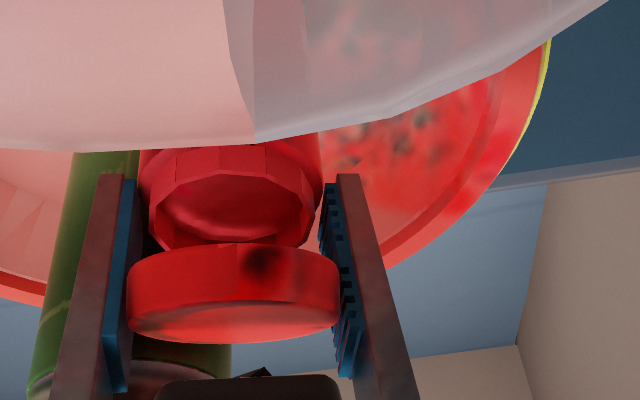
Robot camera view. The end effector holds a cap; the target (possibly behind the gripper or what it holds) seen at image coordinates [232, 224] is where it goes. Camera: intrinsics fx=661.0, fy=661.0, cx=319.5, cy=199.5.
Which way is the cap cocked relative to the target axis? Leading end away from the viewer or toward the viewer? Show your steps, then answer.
Leading end at [235, 273]
10 mm back along its center line: [235, 317]
If it were straight, that would be at [235, 312]
The difference has a component of 6.3 px away from the viewer
At about 2.21 px/mm, that's 6.3 / 2.21 = 2.9 mm
Its rear end leans asin(2.9 / 10) = 17° that way, so its leading end points toward the viewer
Answer: toward

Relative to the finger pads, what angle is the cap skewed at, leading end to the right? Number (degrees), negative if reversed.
1

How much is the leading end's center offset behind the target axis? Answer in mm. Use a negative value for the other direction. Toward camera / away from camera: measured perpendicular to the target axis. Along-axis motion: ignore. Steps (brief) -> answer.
Leading end at [235, 273], target at [232, 224]
Gap along the axis ≈ 16.9 mm
Pushed straight on, it lands at [234, 215]
Its miss has a component of 9.0 px toward the viewer
Scale that way ≈ 2.44 px/mm
Offset = 9.0 / 2.44 = 3.7 mm
Answer: -3.7
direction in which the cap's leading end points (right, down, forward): [-0.05, -0.93, 0.37]
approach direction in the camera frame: [-0.08, -0.78, 0.62]
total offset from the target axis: 3.7 mm
